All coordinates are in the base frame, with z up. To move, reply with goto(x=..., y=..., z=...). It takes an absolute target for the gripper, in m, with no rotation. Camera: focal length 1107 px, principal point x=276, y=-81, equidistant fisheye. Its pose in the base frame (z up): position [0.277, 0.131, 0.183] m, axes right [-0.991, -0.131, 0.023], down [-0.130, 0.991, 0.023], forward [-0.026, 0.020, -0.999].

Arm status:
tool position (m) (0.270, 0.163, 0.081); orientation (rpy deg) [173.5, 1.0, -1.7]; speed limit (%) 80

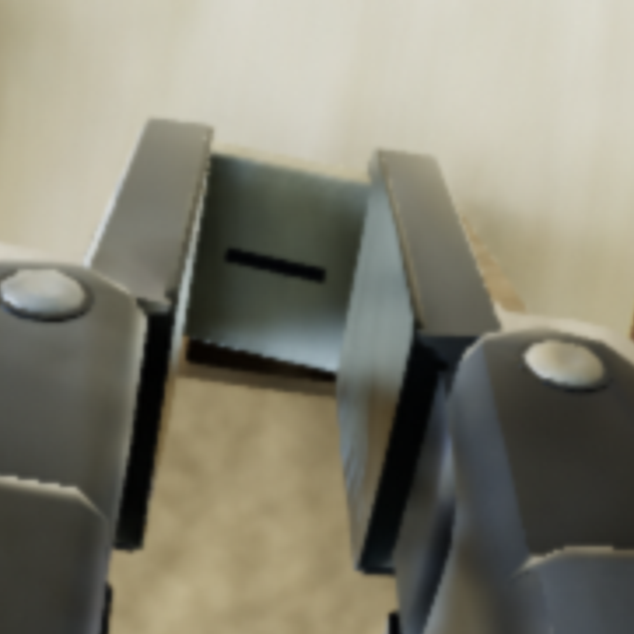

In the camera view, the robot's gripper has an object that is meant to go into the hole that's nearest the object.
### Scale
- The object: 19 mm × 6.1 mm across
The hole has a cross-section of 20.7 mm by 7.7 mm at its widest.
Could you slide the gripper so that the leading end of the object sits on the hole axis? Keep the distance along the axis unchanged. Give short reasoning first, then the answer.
Now at (0.270, 0.163, 0.081)
Move by (-0.003, 0.000, -0.003)
x: 0.270 - 0.003 = 0.267
y: 0.163 + 0.000 = 0.163
z: 0.081 - 0.003 = 0.078
Final answer: goto(x=0.267, y=0.163, z=0.078)
